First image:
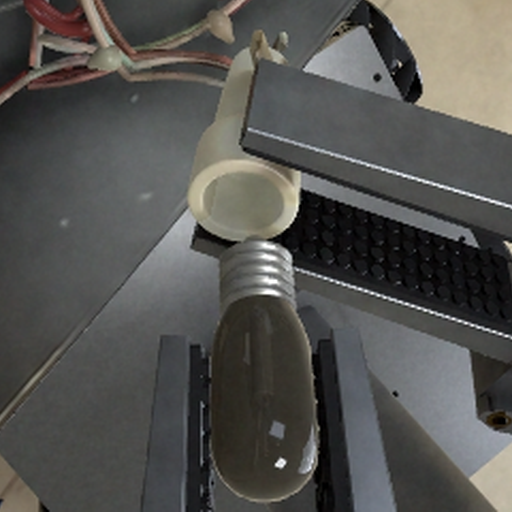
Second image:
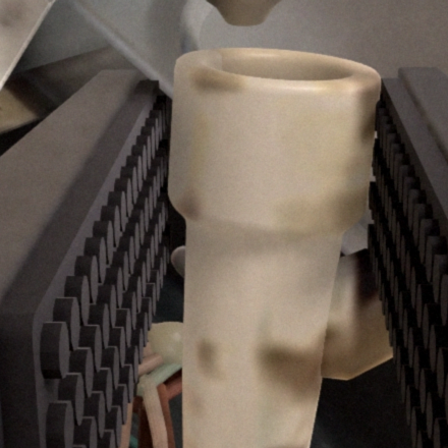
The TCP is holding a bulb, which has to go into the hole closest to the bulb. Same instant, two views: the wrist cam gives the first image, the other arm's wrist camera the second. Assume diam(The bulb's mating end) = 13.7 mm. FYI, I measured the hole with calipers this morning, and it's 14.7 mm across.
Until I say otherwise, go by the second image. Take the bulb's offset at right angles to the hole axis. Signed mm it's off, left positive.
4 mm
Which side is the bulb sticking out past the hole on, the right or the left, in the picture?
left
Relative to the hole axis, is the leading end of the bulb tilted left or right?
right
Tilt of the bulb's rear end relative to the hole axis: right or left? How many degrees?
left, 5°
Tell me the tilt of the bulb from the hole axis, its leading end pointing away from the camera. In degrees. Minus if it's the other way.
9
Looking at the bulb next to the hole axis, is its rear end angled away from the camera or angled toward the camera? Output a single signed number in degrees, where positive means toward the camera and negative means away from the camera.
9
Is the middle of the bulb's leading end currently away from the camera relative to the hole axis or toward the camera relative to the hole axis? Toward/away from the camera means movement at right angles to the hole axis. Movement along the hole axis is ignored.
toward
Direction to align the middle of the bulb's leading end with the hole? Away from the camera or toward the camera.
away
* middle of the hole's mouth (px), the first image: [242, 204]
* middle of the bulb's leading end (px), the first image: [254, 240]
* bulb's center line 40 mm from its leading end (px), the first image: [266, 457]
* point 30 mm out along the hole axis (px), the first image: [224, 333]
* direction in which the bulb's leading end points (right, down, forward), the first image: [-0.06, -0.68, 0.73]
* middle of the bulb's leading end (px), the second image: [245, 22]
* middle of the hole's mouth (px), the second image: [278, 64]
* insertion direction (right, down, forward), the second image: [-0.07, 0.93, 0.35]
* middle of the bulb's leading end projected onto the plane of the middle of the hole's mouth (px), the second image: [241, 68]
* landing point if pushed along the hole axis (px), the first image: [256, 223]
